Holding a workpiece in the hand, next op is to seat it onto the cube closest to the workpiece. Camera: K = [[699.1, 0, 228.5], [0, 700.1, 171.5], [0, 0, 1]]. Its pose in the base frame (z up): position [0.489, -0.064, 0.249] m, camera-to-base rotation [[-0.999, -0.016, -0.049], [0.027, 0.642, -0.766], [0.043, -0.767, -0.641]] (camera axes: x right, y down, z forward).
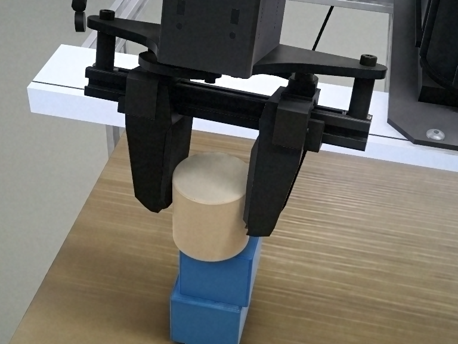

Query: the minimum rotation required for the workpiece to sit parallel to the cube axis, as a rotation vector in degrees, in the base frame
[0, -1, 0]

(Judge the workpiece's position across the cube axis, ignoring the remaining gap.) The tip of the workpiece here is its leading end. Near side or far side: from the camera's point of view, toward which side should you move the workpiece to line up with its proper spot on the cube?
Far side

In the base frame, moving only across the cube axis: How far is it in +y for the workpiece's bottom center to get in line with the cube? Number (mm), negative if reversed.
-5

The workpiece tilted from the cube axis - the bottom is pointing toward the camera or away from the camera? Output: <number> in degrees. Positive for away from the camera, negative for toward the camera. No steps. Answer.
0

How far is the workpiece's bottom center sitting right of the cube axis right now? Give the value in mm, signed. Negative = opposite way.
-5

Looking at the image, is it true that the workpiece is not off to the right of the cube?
Yes
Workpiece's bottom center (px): x=211, y=234
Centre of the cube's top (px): x=224, y=227
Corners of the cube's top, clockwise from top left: x=197, y=197, x=266, y=209, x=253, y=260, x=178, y=245
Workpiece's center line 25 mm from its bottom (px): x=212, y=184
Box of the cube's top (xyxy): [178, 197, 266, 260]
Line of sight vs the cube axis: 46°
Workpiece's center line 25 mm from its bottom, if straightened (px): x=213, y=185
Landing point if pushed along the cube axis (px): x=211, y=236
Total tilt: 1°
